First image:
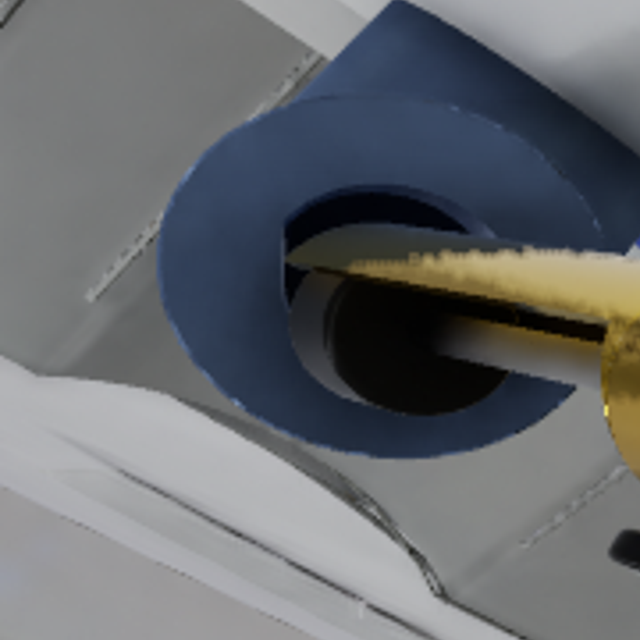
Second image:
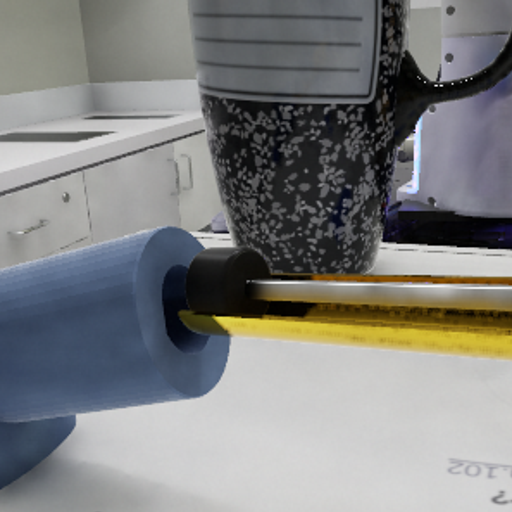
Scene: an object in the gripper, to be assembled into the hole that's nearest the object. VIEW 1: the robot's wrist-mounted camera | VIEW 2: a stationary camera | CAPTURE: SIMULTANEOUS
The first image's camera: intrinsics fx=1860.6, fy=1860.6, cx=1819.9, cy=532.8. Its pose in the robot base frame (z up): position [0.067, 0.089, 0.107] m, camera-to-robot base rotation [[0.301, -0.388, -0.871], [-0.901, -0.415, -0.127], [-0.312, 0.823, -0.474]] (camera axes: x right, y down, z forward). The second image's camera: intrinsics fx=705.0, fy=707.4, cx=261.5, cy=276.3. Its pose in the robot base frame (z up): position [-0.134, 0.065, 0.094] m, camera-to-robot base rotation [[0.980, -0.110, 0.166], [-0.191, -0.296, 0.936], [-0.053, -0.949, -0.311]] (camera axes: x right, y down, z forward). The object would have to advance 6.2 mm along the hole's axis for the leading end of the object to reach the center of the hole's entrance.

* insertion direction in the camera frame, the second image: [-0.88, 0.19, 0.43]

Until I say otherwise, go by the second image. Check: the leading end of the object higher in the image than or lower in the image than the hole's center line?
higher

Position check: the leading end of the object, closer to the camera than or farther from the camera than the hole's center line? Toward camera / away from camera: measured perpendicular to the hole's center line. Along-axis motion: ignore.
closer

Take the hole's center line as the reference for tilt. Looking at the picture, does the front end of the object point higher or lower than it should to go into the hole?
higher

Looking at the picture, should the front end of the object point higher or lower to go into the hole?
lower
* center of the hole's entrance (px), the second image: (188, 310)
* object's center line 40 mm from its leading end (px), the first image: (571, 351)
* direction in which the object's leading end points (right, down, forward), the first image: [-0.82, -0.15, 0.56]

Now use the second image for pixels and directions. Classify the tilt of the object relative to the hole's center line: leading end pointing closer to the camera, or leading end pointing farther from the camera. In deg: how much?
farther, 13 deg

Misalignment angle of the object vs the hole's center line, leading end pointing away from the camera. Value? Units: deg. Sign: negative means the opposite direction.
13
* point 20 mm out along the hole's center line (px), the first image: (407, 280)
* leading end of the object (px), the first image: (388, 312)
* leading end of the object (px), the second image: (206, 292)
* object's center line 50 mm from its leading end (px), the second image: (443, 300)
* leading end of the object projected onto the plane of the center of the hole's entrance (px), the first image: (386, 310)
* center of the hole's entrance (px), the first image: (399, 278)
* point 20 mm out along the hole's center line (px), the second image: (274, 293)
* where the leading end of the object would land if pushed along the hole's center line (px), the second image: (180, 297)

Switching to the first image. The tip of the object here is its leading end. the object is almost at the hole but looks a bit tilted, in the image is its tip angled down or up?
its tip is angled up.

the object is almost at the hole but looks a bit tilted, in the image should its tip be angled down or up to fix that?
its tip should be angled down.
